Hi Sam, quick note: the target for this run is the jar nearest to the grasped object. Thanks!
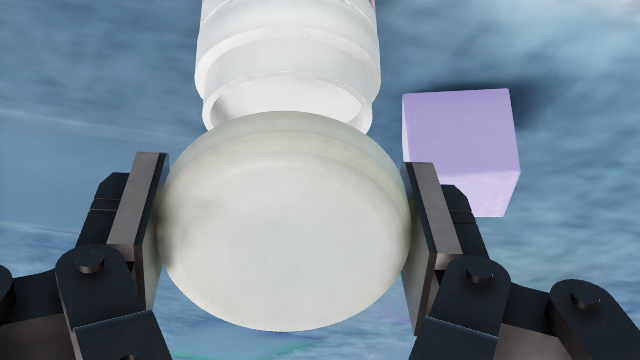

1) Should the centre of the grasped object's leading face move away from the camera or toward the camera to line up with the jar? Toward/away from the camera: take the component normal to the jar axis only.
away

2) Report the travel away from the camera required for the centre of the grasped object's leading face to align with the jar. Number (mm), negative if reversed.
12.8

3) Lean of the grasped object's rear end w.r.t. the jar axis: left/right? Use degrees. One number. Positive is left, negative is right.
0

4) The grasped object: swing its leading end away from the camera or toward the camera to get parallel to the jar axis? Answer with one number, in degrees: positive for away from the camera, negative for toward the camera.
-26

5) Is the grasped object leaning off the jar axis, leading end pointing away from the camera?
yes

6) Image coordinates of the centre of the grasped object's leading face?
(285, 212)

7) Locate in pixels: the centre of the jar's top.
(287, 120)

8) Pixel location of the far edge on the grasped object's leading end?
(284, 297)

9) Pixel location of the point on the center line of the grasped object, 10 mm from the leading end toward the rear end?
(284, 242)

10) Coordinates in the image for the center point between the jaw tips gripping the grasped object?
(284, 196)

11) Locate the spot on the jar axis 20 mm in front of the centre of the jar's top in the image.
(286, 189)

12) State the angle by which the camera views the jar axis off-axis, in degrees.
59 degrees

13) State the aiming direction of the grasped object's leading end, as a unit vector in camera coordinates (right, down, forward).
[-0.03, -0.61, 0.79]

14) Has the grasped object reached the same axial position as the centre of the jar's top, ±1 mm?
no

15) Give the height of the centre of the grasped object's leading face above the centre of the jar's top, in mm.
32.0 mm

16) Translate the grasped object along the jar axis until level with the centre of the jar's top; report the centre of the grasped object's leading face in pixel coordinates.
(286, 93)

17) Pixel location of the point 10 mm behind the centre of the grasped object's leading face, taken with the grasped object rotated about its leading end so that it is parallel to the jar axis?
(284, 253)

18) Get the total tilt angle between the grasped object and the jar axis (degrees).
26 degrees

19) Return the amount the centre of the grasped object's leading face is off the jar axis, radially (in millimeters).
12.8 mm
